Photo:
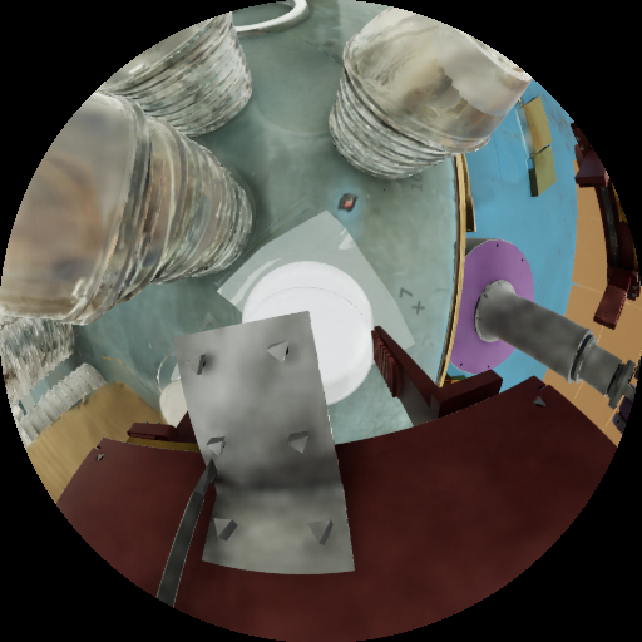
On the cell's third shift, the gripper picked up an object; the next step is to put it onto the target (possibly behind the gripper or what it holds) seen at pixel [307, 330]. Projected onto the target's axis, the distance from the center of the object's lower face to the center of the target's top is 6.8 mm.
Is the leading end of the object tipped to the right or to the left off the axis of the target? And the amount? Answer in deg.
left, 1°

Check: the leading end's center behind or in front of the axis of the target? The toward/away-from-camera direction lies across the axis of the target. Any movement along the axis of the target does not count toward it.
behind

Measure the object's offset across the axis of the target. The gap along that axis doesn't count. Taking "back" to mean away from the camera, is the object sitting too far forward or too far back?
too far back

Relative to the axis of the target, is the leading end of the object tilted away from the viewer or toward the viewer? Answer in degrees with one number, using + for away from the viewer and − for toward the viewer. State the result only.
-2

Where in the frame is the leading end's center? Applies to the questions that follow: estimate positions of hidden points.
(306, 354)

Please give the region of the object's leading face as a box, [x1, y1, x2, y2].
[239, 286, 373, 405]

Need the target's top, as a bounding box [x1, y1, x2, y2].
[240, 261, 374, 386]

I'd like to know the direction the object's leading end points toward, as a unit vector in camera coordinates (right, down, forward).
[-0.05, -0.35, 0.93]

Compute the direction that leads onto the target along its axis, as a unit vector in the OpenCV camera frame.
[-0.04, -0.33, 0.94]

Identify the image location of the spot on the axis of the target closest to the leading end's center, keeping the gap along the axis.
(307, 335)

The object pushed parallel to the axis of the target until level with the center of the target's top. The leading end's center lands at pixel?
(306, 350)
